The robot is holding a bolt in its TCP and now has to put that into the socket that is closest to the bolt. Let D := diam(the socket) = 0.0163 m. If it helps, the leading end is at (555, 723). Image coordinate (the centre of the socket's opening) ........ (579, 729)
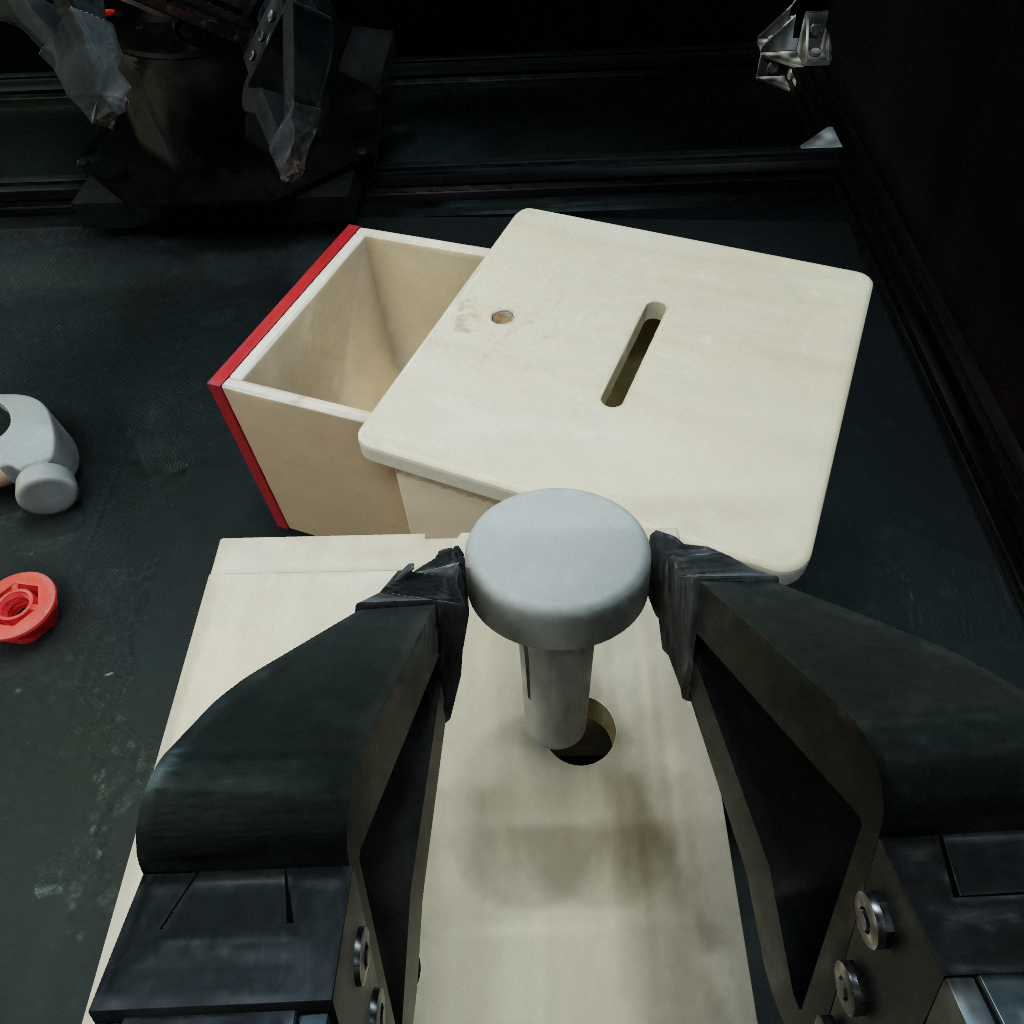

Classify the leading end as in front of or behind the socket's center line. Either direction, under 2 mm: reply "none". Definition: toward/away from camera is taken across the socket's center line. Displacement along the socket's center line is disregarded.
none
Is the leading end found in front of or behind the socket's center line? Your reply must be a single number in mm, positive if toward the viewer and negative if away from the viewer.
0
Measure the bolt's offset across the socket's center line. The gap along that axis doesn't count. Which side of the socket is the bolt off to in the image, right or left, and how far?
Left, 5 mm
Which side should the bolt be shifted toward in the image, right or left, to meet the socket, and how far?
Right, 5 mm
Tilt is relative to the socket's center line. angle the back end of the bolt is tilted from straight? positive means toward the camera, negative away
-12.0°
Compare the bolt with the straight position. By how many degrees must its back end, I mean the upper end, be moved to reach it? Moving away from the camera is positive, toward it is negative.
-12.0°
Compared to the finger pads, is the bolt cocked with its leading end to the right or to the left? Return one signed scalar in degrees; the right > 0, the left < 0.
0.4
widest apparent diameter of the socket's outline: 73 px
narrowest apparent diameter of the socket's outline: 68 px
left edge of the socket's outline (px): (543, 727)
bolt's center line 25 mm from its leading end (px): (556, 652)
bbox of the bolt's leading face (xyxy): [525, 698, 586, 750]
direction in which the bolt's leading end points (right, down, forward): [0.03, 0.76, 0.65]
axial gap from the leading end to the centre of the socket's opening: 2 mm
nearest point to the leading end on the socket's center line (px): (579, 725)
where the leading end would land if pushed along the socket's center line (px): (555, 727)
